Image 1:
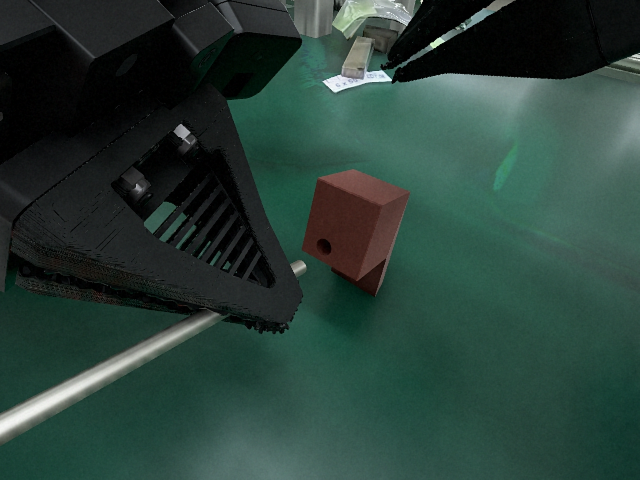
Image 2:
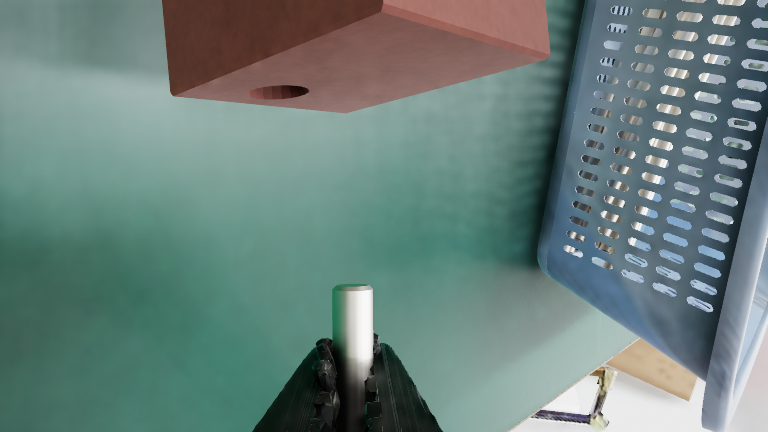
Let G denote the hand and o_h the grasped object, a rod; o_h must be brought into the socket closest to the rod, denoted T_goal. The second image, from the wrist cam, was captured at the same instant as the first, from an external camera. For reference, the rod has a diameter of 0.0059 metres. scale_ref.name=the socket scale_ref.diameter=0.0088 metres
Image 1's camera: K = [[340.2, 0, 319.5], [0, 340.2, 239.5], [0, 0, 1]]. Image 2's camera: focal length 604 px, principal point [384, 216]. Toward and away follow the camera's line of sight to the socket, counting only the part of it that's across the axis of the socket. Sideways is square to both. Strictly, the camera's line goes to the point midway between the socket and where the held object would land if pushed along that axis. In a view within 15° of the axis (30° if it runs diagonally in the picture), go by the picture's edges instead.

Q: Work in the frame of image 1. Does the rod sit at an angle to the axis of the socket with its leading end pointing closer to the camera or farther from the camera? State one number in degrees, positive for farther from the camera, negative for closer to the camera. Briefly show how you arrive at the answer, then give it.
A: Leading end at [301, 266]
50 mm back along its center line: [194, 324]
If it were straight, that would be at [201, 323]
The difference has a component of 7.3 px farther from the camera
At about 1.73 px/mm, that's 7.3 / 1.73 = 4.2 mm
Its rear end leans asin(4.2 / 50) = 5° that way, so its leading end points closer to the camera
So: -5
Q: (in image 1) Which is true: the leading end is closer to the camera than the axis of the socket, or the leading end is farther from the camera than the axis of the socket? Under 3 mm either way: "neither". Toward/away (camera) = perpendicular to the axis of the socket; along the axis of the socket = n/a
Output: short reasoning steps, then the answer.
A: Image 1: leading end at [301, 266], socket at [323, 247]
Image 2: leading end at [352, 285], socket at [278, 92]
Let g be the gap along the axis, d the offset away from image 1's camera, and s the offset downward in image 1
s ≈ 2.7 mm
In image 1 it looks 11.6 mm out along the axis: 0.62 g + 0.79 d - 0.01 s = 11.6
In image 2 it looks 28.4 mm out along the axis: 0.98 g + 0.04 d + 0.22 s = 28.4
Solving: g = 28.7 mm, d = -7.8 mm
So: closer
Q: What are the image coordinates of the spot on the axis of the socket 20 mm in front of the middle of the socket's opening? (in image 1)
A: [299, 260]
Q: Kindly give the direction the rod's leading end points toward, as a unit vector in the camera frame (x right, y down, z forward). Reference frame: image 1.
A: [0.61, -0.30, 0.73]
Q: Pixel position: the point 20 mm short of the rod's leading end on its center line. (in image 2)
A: [353, 421]
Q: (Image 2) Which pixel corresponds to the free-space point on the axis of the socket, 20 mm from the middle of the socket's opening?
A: [291, 230]
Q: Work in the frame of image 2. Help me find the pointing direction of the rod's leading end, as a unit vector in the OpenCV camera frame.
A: [-0.01, -1.00, 0.02]
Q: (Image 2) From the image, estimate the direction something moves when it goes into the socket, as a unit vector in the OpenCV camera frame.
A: [-0.09, -1.00, 0.01]
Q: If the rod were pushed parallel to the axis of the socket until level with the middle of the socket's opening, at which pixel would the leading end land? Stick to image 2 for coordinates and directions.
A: [334, 91]
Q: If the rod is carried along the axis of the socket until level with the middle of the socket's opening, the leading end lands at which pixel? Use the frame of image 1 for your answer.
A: [337, 245]
